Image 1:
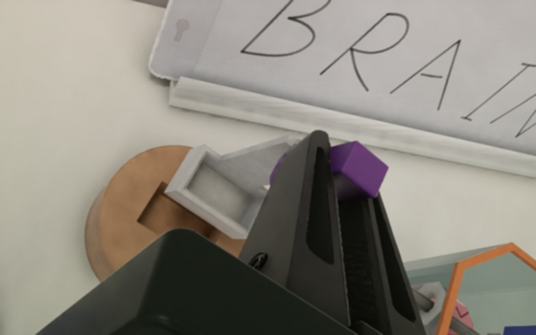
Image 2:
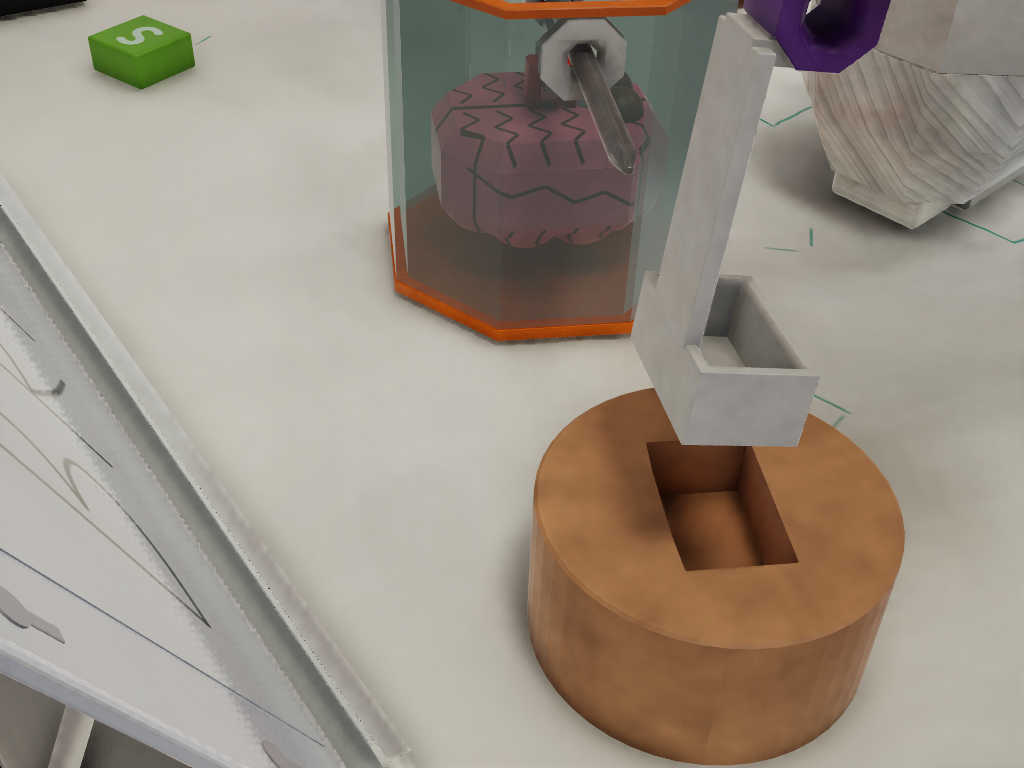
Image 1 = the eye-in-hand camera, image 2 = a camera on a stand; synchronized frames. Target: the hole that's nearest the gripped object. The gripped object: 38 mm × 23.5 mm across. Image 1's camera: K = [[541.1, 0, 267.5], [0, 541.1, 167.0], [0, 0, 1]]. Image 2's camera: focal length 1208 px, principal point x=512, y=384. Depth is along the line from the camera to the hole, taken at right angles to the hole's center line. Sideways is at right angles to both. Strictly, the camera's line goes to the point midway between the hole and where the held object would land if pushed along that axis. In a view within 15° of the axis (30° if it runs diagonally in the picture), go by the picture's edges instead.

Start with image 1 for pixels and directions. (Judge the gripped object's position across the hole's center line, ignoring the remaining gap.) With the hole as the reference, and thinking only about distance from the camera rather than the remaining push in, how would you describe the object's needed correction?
Closer to the camera

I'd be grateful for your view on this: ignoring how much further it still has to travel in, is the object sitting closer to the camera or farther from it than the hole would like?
farther

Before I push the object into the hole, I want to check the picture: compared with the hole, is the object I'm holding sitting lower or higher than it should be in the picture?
higher

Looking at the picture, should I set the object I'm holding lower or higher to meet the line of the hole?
lower

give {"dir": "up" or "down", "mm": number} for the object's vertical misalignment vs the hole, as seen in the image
{"dir": "up", "mm": 4.2}

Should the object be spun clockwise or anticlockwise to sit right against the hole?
clockwise

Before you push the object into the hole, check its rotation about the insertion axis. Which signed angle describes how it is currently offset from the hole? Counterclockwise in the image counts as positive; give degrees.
+2°

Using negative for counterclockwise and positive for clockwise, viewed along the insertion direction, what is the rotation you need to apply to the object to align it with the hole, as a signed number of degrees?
+2°

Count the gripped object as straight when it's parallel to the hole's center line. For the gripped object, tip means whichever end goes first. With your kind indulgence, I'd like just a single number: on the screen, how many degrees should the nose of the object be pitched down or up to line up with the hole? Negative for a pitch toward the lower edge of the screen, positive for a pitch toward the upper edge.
-9°
